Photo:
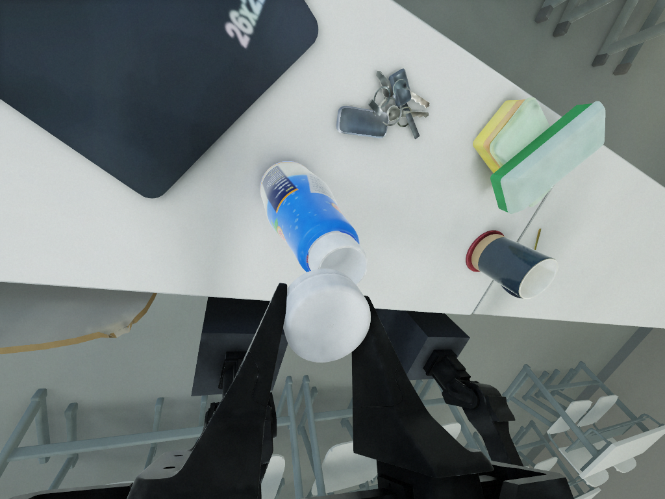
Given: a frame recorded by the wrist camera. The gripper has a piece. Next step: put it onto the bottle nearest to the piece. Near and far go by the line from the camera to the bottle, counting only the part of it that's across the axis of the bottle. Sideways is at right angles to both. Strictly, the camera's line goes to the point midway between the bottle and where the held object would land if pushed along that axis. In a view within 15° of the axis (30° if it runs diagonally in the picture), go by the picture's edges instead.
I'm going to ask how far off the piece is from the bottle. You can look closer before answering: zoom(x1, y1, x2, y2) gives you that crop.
zoom(250, 170, 430, 350)
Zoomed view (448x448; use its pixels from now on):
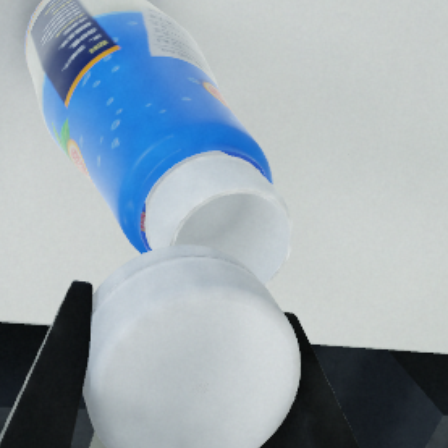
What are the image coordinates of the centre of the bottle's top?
[231, 247]
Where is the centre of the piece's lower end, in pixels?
[175, 334]
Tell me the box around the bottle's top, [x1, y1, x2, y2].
[165, 185, 293, 304]
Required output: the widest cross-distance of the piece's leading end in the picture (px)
199 px
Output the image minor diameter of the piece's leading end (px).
170 px
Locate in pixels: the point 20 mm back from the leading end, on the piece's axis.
[201, 389]
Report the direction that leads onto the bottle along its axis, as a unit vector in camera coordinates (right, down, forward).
[-0.31, -0.44, 0.85]
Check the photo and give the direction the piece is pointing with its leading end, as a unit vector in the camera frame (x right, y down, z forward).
[-0.27, -0.29, 0.92]
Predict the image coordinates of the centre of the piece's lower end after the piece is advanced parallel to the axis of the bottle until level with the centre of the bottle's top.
[153, 281]
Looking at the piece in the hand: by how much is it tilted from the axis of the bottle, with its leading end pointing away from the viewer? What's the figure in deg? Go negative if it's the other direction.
10
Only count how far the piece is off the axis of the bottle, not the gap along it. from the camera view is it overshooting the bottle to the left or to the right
to the left
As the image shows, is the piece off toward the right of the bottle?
No
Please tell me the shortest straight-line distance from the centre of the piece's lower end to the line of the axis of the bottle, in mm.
20.2 mm
